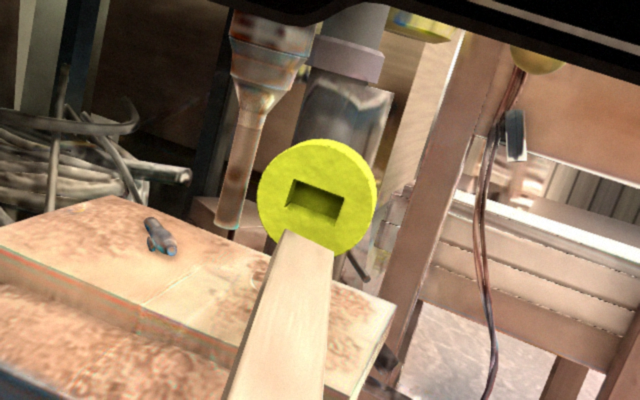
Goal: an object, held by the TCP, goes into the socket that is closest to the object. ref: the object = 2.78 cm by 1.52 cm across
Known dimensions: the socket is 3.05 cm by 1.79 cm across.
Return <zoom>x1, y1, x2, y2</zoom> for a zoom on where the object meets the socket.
<zoom>180, 150, 410, 380</zoom>
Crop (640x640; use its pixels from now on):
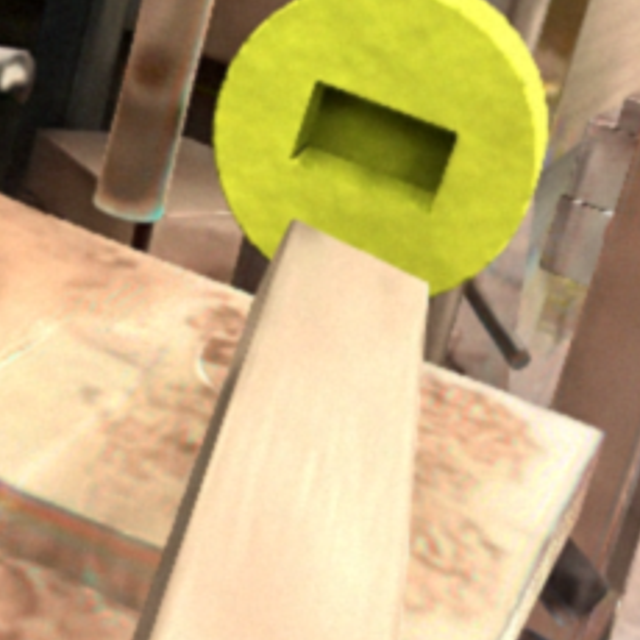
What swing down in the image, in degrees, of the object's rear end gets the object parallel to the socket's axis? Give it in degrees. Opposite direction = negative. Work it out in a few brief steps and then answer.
Leading end at [343, 284]
50 mm back along its center line: [318, 401]
If it were straight, that would be at [281, 379]
The difference has a component of 21.6 px down in the image
At about 6.18 px/mm, that's 21.6 / 6.18 = 3.5 mm
Its rear end leans asin(3.5 / 50) = 4° that way, so its leading end points up in the image
Answer: -4
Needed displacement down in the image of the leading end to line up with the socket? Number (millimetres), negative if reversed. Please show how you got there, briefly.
Leading end at [343, 284], socket at [372, 147]
Gap along the axis ≈ 34.3 mm
Pushed straight in, it lands at [375, 236]
Its miss has a component of 88.4 px down in the image
Scale that way ≈ 4.82 px/mm
Offset = 88.4 / 4.82 = 18.3 mm
Answer: -18.3
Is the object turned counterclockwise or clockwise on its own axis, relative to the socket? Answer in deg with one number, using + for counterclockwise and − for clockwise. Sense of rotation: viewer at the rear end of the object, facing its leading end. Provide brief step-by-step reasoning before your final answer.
Across its leading end, its midline runs from [275, 252] to [411, 317]
Matched to the socket, that would run from [271, 260] to [415, 308]
So it's rolled about 7° clockwise
Answer: -7
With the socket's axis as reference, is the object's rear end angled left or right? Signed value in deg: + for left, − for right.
-6
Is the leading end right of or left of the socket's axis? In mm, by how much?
0.5 mm right
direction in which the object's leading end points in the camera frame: [0.05, -0.27, 0.96]
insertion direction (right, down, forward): [0.16, -0.20, 0.97]
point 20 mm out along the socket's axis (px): [354, 169]
